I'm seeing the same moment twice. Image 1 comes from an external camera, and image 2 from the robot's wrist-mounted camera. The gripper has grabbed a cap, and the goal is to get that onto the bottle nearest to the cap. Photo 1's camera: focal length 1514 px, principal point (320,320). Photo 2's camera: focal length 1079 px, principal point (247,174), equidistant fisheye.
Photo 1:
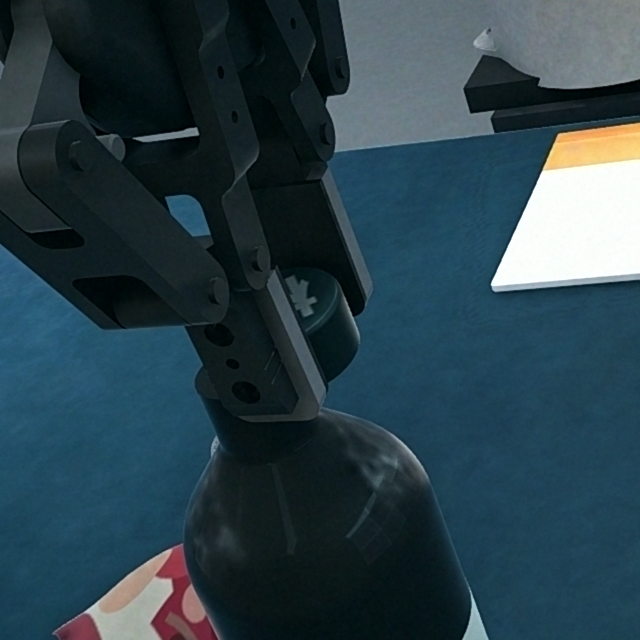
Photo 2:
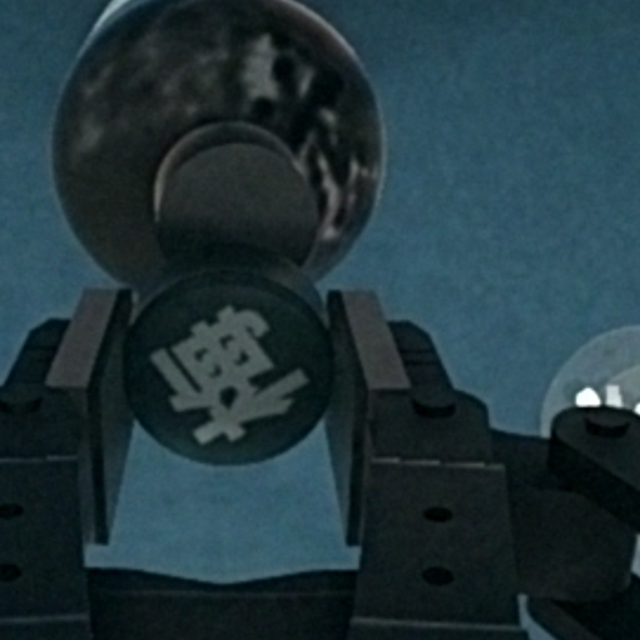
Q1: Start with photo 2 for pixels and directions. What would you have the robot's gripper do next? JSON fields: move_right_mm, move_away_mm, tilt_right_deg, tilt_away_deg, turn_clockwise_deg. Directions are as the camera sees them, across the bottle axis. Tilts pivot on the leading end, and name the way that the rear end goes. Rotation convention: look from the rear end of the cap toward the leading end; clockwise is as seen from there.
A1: {"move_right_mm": 4.8, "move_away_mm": -15.8, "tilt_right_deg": 5, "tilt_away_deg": 0, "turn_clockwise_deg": 0}
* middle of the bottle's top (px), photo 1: (242,368)
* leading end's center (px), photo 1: (298,356)
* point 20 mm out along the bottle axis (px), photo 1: (213,298)
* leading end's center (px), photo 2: (229,335)
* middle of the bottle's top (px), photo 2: (237,223)
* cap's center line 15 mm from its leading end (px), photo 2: (228,377)
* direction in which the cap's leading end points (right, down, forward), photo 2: [0.00, -0.25, 0.97]
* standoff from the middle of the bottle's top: 3.3 mm
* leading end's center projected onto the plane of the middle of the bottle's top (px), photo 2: (228,327)
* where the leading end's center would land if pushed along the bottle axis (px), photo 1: (302,367)
